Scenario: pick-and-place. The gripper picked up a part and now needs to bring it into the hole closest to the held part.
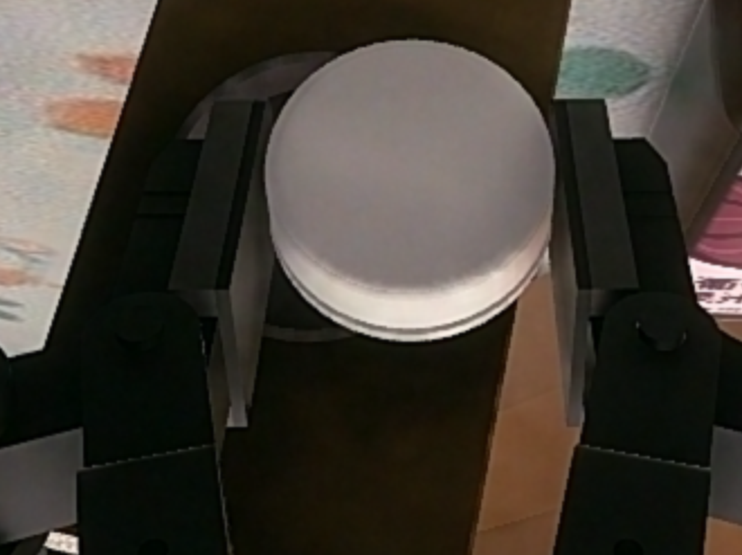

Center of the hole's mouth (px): (314, 189)
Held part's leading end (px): (411, 206)
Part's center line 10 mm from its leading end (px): (410, 173)
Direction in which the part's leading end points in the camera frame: [0.00, 0.50, 0.86]
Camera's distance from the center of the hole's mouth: 19.1 cm
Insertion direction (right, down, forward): [-0.01, 0.43, 0.90]
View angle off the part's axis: 25°
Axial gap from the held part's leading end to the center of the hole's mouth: 7 mm
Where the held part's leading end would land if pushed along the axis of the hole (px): (412, 224)

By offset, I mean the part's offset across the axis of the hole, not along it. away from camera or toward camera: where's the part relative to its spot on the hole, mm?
toward camera, 7 mm

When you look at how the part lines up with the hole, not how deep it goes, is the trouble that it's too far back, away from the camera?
No

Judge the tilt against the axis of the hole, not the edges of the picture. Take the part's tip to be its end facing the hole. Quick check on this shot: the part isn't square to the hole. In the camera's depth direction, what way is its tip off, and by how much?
Toward the camera, 5°

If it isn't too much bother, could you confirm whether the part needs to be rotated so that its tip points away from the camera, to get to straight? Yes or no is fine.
Yes

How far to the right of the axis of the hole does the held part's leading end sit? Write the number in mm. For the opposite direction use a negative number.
13

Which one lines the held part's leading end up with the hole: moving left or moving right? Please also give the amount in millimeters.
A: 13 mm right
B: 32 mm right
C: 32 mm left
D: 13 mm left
D
